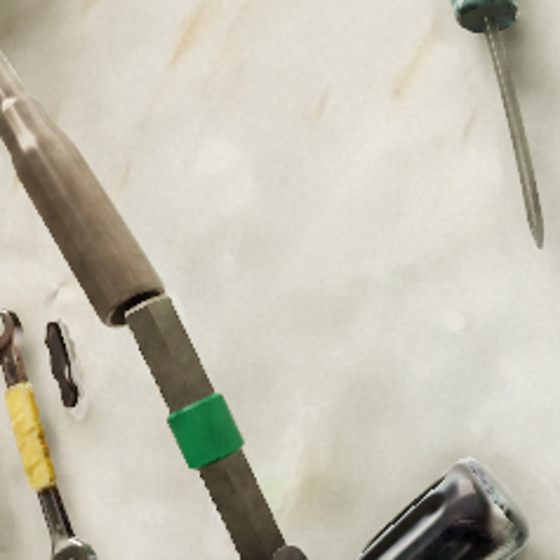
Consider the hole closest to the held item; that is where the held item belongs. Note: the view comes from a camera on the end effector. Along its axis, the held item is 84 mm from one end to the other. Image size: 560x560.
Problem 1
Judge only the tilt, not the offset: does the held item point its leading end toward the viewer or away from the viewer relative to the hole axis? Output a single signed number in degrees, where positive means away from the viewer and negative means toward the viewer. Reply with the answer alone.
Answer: -14
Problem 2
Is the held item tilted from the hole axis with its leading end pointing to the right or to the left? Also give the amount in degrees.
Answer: 5° right
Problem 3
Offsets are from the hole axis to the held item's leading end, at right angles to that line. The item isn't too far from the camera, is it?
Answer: No, it isn't.
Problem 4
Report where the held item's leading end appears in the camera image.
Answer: (145, 304)
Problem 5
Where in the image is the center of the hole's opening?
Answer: (135, 308)
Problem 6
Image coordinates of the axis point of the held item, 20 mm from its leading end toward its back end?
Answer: (196, 412)
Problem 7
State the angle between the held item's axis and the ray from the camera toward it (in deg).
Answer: 81
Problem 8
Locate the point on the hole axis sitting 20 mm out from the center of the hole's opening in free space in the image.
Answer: (193, 405)
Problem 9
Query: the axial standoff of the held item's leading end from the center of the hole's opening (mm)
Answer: 1
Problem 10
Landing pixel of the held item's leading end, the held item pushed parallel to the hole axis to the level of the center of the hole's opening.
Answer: (141, 299)
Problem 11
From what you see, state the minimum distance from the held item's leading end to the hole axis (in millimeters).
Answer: 3
